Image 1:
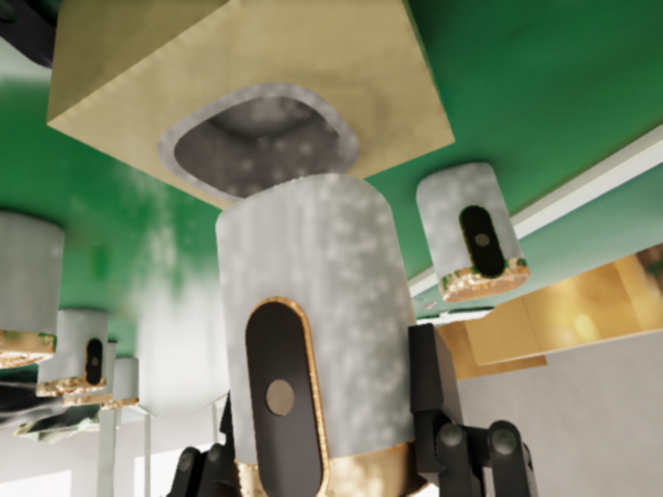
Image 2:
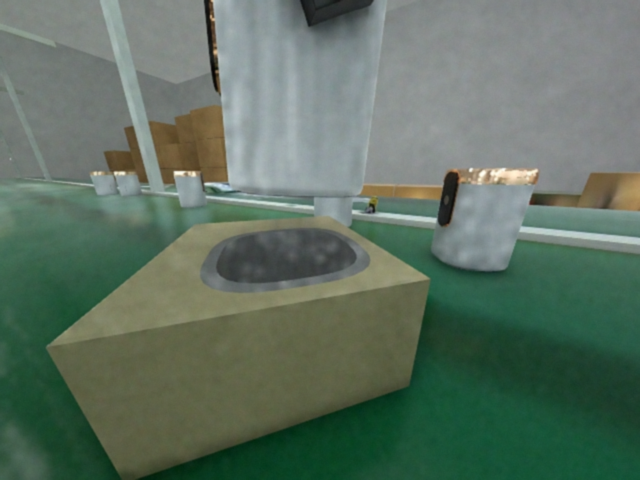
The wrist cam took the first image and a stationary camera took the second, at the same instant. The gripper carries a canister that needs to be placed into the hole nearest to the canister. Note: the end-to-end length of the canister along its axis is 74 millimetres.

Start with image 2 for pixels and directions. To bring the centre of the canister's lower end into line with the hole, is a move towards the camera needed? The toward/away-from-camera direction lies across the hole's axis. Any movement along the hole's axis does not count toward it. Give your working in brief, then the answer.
Image 2: leading end at [295, 189], hole at [287, 248]
Image 1: leading end at [306, 213], hole at [265, 157]
Let g be the gap along the axis, d the offset away from image 2's camera, and s the offset to the right in image 2
s ≈ 4.2 mm
In image 2 it looks 24.0 mm out along the axis: 0.93 g + 0.36 d - 0.01 s = 24.0
In image 1 it looks 10.6 mm across the axis (right is positive): 0.91 d + 0.4 s = 10.6
Solving: g = 22.1 mm, d = 9.8 mm
So: yes
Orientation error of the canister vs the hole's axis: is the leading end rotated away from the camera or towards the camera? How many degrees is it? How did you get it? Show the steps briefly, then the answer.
Leading end at [295, 189]
50 mm back along its center line: [298, 33]
If it were straight, that would be at [289, 33]
The difference has a component of 1.6 px towards the camera
At about 1.98 px/mm, that's 1.6 / 1.98 = 0.8 mm
Its back end leans asin(0.8 / 50) = 1° that way, so its leading end points away from the camera
So: 1 deg away
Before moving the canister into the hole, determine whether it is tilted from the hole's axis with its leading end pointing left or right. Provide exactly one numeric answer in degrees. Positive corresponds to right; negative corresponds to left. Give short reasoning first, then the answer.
Leading end at [295, 189]
50 mm back along its center line: [298, 33]
If it were straight, that would be at [289, 33]
The difference has a component of 9.5 px right
At about 3.07 px/mm, that's 9.5 / 3.07 = 3.1 mm
Its back end leans asin(3.1 / 50) = 4° that way, so its leading end points left
So: -4
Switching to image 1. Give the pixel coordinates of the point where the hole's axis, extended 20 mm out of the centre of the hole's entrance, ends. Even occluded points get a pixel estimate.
[271, 211]
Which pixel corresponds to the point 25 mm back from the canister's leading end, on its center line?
[318, 292]
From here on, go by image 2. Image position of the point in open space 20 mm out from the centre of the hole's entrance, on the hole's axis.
[284, 197]
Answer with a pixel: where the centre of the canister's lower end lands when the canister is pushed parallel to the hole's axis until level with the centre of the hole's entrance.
[297, 240]
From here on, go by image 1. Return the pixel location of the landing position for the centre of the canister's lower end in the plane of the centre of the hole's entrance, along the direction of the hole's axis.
[297, 154]
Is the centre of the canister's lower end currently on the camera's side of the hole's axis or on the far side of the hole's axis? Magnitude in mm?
0.5 mm to the far side
